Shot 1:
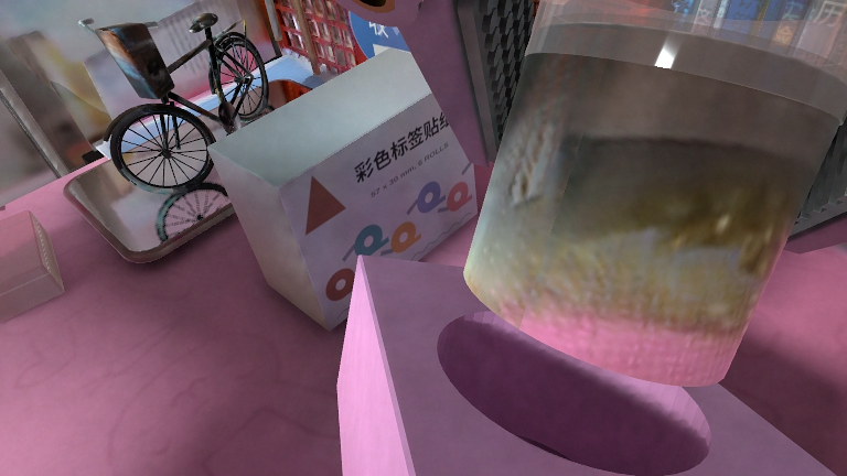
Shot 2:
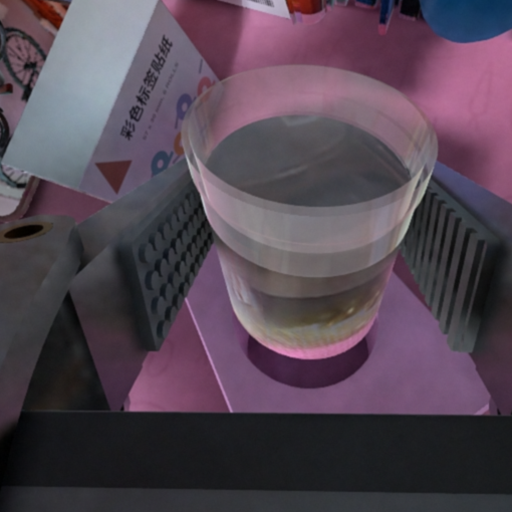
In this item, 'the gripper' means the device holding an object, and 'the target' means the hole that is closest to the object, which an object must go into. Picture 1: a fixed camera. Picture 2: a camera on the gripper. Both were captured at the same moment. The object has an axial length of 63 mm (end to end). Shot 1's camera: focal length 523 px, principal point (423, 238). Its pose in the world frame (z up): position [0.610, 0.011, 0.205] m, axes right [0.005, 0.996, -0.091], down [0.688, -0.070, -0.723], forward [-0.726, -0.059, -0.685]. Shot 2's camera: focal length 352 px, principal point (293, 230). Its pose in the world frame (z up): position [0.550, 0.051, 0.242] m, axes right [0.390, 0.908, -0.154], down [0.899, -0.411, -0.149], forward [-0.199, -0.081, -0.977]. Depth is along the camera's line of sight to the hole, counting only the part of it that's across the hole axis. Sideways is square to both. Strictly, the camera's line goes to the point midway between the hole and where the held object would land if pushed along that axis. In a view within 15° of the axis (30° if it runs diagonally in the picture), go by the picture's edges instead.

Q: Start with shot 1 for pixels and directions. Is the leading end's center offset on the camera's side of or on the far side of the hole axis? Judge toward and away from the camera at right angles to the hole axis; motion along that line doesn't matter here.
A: Far side
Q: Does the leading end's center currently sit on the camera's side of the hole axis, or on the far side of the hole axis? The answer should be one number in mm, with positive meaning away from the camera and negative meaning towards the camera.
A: 2.7
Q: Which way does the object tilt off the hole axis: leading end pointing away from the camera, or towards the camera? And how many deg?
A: Towards, 1 degree
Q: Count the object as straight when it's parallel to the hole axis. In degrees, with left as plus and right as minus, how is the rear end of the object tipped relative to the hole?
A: -3°
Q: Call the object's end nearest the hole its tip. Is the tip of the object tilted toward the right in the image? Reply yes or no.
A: no
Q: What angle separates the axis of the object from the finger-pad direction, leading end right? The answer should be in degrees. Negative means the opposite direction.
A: -1
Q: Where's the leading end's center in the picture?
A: (583, 310)
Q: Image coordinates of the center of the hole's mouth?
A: (564, 373)
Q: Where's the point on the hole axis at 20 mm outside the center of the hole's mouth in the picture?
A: (591, 282)
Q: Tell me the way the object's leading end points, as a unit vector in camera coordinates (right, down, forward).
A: [-0.24, 0.93, 0.26]
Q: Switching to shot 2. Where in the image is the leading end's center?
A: (302, 282)
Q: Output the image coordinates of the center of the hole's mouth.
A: (303, 308)
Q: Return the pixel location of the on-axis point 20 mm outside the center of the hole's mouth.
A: (301, 278)
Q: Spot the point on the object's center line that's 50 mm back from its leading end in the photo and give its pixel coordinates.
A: (304, 167)
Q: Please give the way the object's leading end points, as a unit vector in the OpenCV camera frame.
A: [0.01, 0.66, 0.75]
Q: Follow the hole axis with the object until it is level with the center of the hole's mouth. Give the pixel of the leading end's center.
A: (304, 301)
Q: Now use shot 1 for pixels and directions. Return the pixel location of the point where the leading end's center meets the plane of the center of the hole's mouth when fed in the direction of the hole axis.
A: (566, 367)
